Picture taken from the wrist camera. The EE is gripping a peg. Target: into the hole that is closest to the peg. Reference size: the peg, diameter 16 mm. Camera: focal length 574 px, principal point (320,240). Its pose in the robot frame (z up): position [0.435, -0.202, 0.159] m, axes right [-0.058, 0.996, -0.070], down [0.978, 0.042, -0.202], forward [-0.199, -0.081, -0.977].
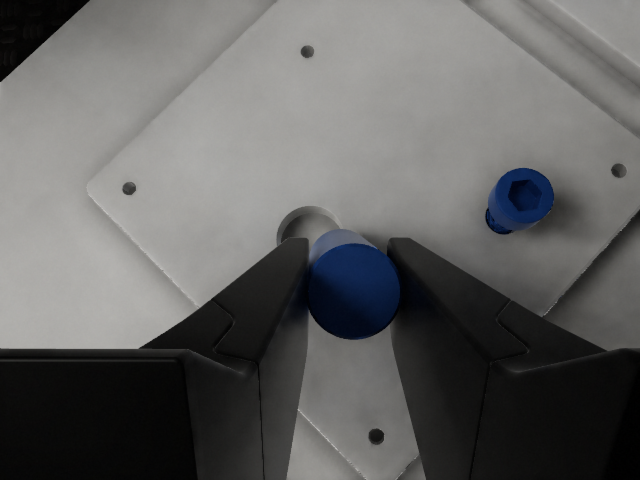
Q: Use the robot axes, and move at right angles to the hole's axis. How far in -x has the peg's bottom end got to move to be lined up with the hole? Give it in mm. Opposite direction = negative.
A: 6.2
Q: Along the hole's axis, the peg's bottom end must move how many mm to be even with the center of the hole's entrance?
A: Can't tell exactly when looking along the axis: probably 0 to 14 mm. A side view would settle it.
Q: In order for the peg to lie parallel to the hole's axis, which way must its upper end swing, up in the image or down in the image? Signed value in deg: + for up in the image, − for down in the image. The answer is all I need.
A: 16
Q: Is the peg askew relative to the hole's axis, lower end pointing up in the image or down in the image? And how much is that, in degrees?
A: up, 16 deg
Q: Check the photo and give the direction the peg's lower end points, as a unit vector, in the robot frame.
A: [-0.26, -0.09, -0.96]
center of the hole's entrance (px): (310,238)
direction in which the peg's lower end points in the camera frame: [-0.01, -0.07, 1.00]
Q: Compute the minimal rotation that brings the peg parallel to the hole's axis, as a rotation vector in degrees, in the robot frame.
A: [5, -15, 0]
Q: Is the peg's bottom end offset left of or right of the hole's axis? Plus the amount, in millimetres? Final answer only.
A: right, 8.0 mm
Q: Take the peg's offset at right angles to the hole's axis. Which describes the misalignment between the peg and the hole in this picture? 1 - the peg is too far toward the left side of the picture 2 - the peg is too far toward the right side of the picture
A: 2
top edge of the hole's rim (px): (310,205)
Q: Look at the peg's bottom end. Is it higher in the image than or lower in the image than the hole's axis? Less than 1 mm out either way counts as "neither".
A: lower
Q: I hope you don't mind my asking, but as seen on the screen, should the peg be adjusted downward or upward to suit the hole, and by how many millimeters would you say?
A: Upward, 6.7 mm
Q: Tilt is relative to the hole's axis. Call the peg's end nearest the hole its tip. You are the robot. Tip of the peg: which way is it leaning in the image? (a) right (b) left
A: b
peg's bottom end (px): (340,260)
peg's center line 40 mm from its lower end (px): (350,284)
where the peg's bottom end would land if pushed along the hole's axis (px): (341,263)
